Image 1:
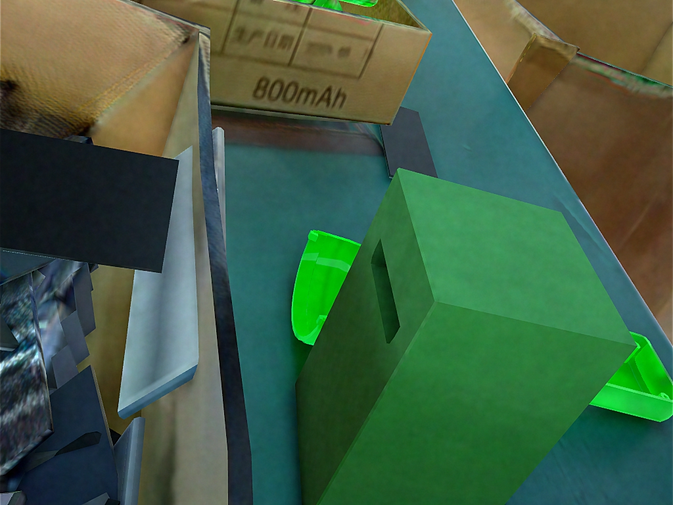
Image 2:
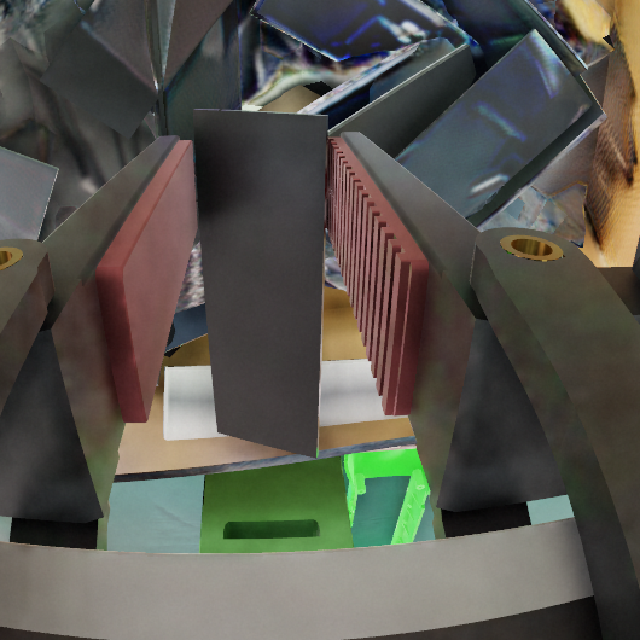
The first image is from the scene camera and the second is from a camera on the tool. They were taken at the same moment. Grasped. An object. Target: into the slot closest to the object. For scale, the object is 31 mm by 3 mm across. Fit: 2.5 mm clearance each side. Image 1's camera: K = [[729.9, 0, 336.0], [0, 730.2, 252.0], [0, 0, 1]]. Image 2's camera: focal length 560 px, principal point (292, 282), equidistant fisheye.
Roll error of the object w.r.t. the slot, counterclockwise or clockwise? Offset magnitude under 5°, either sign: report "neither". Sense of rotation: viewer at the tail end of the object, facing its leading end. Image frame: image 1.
Clockwise
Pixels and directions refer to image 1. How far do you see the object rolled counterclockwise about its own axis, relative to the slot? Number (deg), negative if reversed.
-23
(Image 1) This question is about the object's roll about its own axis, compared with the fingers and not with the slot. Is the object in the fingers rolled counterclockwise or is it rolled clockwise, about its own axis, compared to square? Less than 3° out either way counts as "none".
Clockwise
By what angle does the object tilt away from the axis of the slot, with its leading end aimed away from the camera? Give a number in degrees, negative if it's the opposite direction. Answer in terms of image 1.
-3
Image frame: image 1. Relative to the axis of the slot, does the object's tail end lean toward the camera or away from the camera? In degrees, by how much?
3° away
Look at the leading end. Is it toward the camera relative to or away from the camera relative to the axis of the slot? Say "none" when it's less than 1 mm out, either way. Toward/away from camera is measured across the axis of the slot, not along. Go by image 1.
Toward
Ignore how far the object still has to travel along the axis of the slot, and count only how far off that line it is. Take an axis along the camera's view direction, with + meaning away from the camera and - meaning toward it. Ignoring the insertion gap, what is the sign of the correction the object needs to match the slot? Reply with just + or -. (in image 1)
+
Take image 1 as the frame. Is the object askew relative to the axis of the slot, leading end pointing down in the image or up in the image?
Up
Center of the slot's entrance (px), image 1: (383, 290)
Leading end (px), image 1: (170, 216)
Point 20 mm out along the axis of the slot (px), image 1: (313, 274)
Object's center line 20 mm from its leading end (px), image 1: (83, 202)
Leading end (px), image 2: (267, 442)
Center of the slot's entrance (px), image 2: (271, 529)
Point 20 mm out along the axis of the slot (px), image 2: (270, 499)
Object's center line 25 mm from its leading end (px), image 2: (265, 373)
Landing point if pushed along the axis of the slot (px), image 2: (271, 547)
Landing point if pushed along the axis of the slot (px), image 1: (395, 268)
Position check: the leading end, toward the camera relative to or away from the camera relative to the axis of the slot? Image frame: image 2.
Toward
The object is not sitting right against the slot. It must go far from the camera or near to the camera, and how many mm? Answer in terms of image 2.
Far from the camera, by 8 mm.
